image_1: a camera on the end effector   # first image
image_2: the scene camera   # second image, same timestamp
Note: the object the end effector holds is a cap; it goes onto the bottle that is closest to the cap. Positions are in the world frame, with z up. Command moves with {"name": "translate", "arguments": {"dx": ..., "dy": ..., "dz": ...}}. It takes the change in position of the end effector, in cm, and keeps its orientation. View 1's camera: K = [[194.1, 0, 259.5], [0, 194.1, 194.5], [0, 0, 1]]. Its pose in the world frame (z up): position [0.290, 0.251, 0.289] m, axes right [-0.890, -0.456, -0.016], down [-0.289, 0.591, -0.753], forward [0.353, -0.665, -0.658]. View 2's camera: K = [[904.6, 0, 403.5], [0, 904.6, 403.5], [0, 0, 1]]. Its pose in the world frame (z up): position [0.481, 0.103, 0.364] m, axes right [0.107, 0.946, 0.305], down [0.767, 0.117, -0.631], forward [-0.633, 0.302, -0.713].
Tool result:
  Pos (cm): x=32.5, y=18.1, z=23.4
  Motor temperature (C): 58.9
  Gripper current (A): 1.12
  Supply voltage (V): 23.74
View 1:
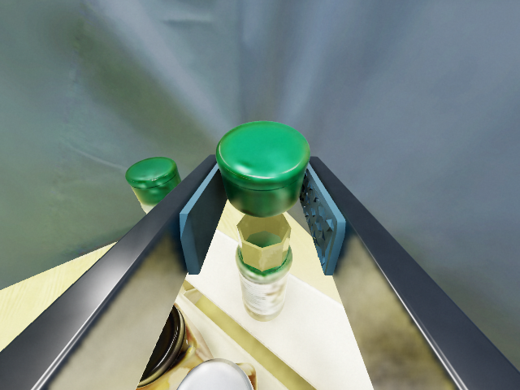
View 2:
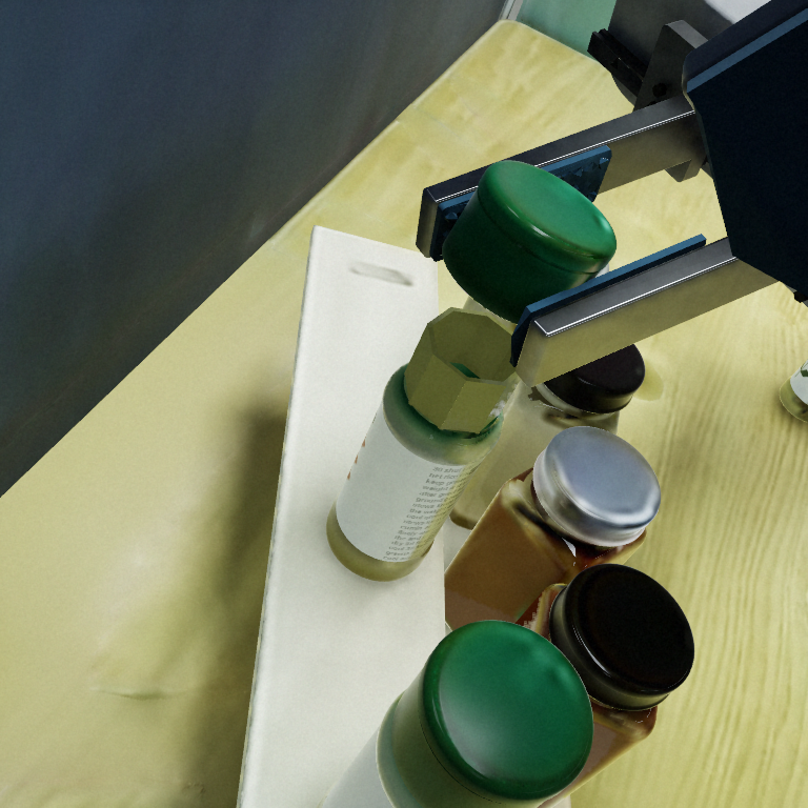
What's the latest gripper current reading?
1.12 A
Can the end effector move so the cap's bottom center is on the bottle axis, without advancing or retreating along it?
{"name": "translate", "arguments": {"dx": -0.2, "dy": 0.3, "dz": 0.0}}
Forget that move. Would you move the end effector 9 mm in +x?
{"name": "translate", "arguments": {"dx": 0.9, "dy": 0.0, "dz": 0.0}}
